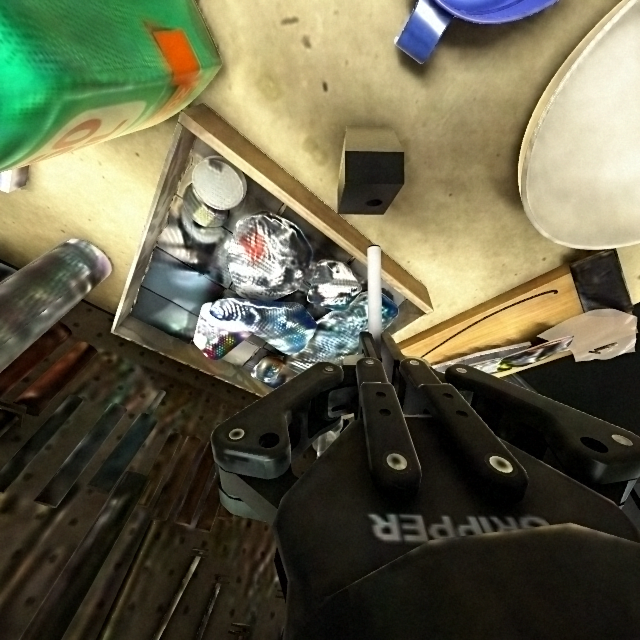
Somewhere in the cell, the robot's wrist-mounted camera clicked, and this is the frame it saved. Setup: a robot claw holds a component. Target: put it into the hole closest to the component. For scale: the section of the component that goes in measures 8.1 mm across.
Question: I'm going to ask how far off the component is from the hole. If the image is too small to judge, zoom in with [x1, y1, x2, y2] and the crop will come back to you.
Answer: [300, 180, 440, 320]
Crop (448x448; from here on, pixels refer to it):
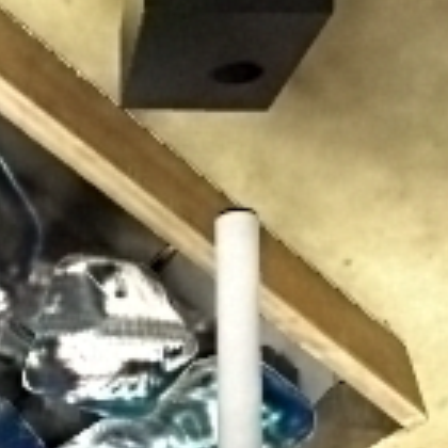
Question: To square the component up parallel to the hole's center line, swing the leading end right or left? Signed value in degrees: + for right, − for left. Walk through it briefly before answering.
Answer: Leading end at [236, 214]
30 mm back along its center line: [238, 366]
If it were straight, that would be at [237, 370]
The difference has a component of 1.5 px right
At about 5.38 px/mm, that's 1.5 / 5.38 = 0.3 mm
Its back end leans asin(0.3 / 30) = 1° that way, so its leading end points left
=> 1
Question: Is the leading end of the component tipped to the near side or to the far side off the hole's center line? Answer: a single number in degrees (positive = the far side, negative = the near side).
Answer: 8
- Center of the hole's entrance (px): [237, 73]
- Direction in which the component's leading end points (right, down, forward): [0.02, -0.99, 0.14]
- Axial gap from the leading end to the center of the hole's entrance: 28.0 mm
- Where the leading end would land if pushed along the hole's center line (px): [236, 69]
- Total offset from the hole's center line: 2.0 mm
